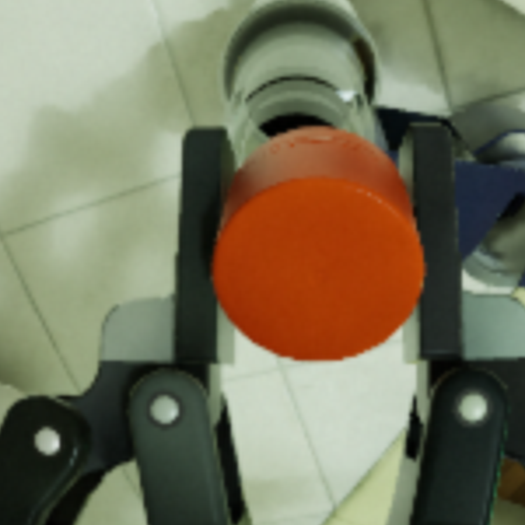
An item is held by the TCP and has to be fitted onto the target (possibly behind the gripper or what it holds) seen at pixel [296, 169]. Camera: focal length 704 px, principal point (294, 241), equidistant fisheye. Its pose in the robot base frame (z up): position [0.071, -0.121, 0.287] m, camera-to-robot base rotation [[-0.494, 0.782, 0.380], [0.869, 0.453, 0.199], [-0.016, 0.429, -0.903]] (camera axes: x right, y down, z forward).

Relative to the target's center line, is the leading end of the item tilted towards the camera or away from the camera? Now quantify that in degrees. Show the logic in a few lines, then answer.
If it were straight, the item would be seen about 23° from end-on
It's seen about 25° from end-on
Its rear end leans 25 - 23 = 2° away from the camera, so its leading end points towards the camera
So: towards, 2°
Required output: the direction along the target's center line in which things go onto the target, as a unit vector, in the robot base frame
[0.00, 0.00, -1.00]
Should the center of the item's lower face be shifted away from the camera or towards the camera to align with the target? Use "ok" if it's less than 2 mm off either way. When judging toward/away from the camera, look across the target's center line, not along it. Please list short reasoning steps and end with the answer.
Leading end at (317, 213), target at (296, 169)
Gap along the axis ≈ 7.5 mm
Pushed straight on, it lands at (317, 197)
Its miss has a component of 27.9 px away from the camera
Scale that way ≈ 5.16 px/mm
Offset = 27.9 / 5.16 = 5.4 mm
So: towards
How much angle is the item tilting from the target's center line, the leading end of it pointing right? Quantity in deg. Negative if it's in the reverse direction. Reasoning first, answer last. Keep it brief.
Leading end at (317, 213)
20 mm back along its center line: (317, 270)
If it were straight, that would be at (319, 266)
The difference has a component of 1.9 px left
At about 6.79 px/mm, that's 1.9 / 6.79 = 0.3 mm
Its rear end leans asin(0.3 / 20) = 1° that way, so its leading end points right
So: 1
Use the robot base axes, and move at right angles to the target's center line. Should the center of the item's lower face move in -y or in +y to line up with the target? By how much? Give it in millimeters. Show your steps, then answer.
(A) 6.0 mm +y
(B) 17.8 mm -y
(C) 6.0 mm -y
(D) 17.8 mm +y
Move right ≈ -3.8 mm, along [-0.50, 0.87, 0.00]
Move away from the camera ≈ -5.4 mm, along [0.87, 0.50, 0.00]
y: -3.8 × 0.87 + -5.4 × 0.5 = -6.0 mm
So: C
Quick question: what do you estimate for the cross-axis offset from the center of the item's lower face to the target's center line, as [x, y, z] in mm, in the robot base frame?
[-2.8, -6.0, 0.0]
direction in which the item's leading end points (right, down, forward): [0.03, -0.46, 0.89]
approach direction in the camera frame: [0.02, -0.43, 0.90]
